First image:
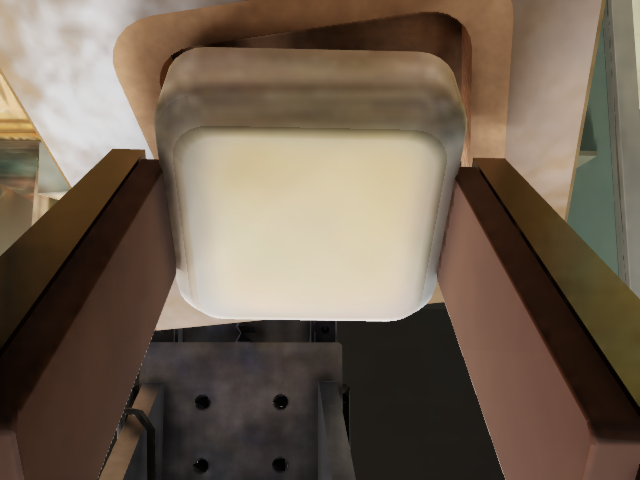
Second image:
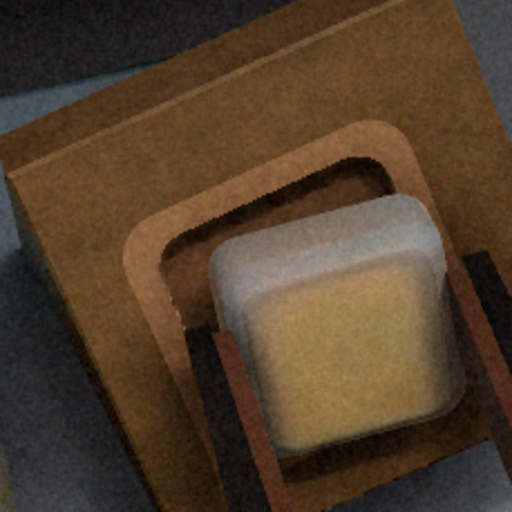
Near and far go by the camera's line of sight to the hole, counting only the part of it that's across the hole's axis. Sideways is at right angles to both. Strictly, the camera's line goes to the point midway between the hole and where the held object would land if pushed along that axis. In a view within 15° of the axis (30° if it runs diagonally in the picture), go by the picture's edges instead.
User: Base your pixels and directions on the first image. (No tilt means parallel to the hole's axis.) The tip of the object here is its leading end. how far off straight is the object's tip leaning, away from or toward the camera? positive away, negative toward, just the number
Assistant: +8°
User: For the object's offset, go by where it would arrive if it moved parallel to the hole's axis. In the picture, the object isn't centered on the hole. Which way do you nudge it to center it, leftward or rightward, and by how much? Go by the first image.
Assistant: Rightward, 3 mm
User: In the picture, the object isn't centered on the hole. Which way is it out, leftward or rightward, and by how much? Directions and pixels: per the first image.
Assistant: Leftward, 3 mm
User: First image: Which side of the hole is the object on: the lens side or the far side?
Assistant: the lens side
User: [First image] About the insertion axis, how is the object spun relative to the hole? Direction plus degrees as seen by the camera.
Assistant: CW 11°
